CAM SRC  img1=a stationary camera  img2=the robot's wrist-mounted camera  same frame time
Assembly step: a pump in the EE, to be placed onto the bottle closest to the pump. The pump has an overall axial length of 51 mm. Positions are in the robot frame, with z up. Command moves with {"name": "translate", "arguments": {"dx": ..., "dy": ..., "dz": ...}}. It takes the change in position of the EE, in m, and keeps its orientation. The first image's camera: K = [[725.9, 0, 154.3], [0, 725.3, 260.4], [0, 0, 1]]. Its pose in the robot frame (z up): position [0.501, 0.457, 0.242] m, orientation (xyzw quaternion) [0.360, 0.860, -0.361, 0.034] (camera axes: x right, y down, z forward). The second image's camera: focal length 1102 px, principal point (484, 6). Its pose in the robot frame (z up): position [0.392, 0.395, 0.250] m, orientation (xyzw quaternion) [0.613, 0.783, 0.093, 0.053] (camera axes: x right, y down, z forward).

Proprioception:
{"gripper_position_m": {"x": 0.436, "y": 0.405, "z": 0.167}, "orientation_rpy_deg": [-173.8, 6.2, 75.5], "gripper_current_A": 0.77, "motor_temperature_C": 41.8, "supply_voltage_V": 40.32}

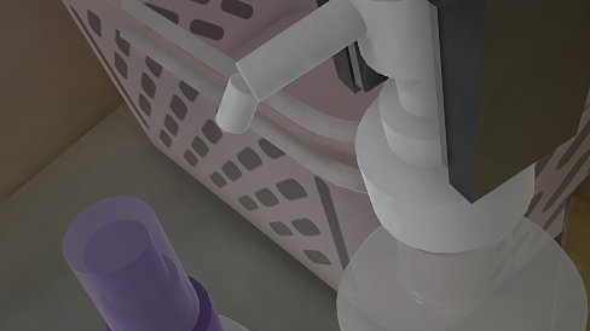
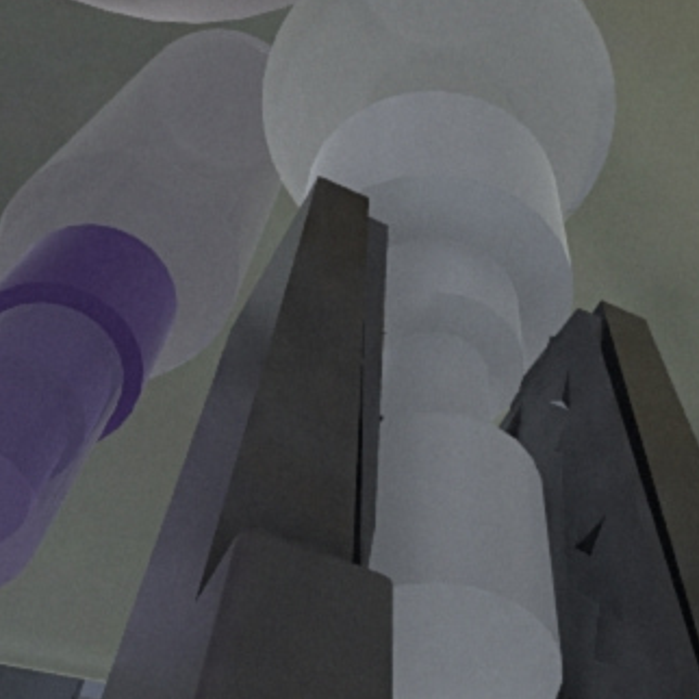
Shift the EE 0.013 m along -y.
{"name": "translate", "arguments": {"dx": 0.000, "dy": -0.013, "dz": 0.000}}
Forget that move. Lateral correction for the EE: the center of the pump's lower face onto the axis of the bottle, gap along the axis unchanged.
{"name": "translate", "arguments": {"dx": 0.000, "dy": 0.001, "dz": 0.000}}
